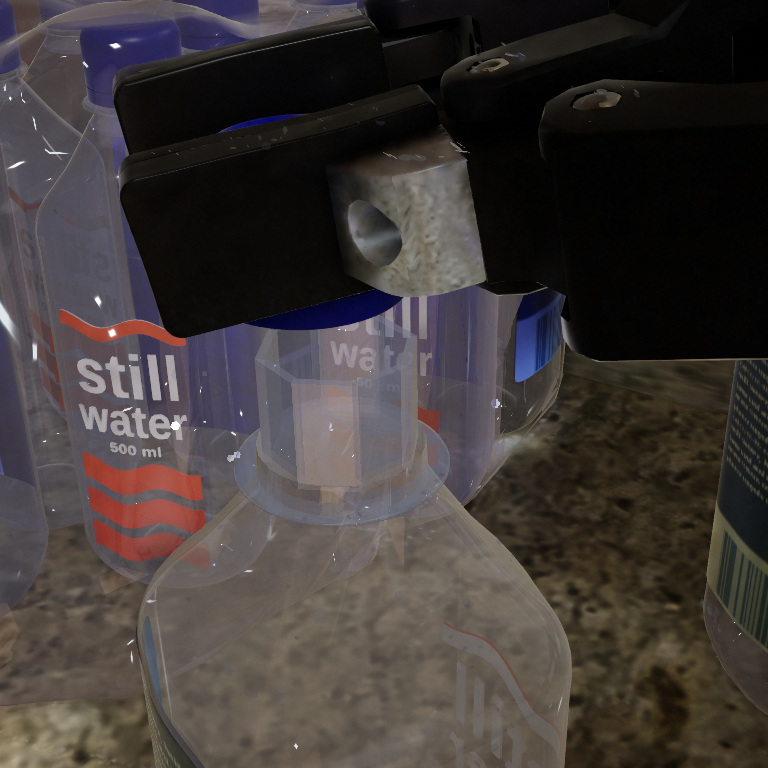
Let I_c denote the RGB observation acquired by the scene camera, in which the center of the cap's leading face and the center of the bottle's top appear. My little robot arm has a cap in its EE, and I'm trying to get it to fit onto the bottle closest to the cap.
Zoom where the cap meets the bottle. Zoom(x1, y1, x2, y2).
zoom(90, 200, 440, 550)
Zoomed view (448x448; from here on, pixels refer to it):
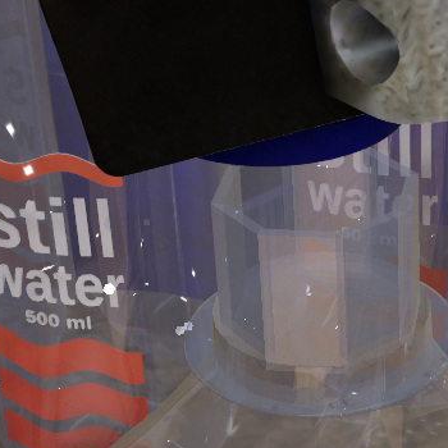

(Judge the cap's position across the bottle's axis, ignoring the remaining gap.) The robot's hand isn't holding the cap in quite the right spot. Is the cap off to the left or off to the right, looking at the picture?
It's off to the left.

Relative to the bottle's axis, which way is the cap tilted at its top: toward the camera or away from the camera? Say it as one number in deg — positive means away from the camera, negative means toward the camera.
-1

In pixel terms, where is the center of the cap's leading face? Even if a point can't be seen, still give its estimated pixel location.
(277, 106)

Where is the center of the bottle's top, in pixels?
(316, 188)

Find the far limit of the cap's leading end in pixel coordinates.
(276, 52)

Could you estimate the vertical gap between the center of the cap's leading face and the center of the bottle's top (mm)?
10.4 mm

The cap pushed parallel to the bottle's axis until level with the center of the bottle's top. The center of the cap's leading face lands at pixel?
(282, 190)

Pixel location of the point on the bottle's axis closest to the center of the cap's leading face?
(312, 104)
